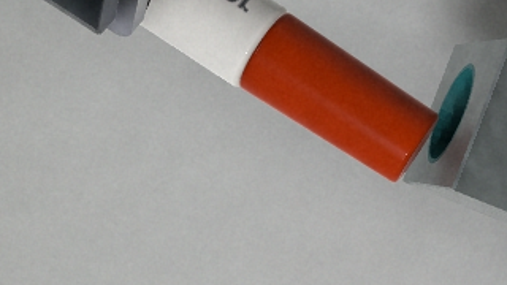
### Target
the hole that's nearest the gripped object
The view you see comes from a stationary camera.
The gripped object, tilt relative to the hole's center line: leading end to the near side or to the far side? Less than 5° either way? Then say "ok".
Near side

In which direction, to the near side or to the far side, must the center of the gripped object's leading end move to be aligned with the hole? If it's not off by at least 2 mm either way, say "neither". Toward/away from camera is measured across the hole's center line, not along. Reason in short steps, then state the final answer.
Leading end at (418, 149), hole at (450, 113)
Gap along the axis ≈ 5.3 mm
Pushed straight in, it lands at (443, 160)
Its miss has a component of 11.2 px to the near side
Scale that way ≈ 1.25 px/mm
Offset = 11.2 / 1.25 = 9.0 mm
So: Far side

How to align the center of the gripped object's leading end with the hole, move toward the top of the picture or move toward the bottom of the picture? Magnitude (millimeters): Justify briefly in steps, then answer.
Leading end at (418, 149), hole at (450, 113)
Gap along the axis ≈ 5.3 mm
Pushed straight in, it lands at (443, 160)
Its miss has a component of 46.1 px toward the bottom of the picture
Scale that way ≈ 5.29 px/mm
Offset = 46.1 / 5.29 = 8.7 mm
So: Up, 8.7 mm

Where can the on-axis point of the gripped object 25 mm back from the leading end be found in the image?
(306, 77)

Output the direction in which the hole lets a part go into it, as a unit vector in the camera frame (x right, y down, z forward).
[0.92, 0.36, 0.16]

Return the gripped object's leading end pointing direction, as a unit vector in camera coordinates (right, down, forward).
[0.83, 0.55, -0.12]

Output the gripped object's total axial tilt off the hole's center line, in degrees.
20°
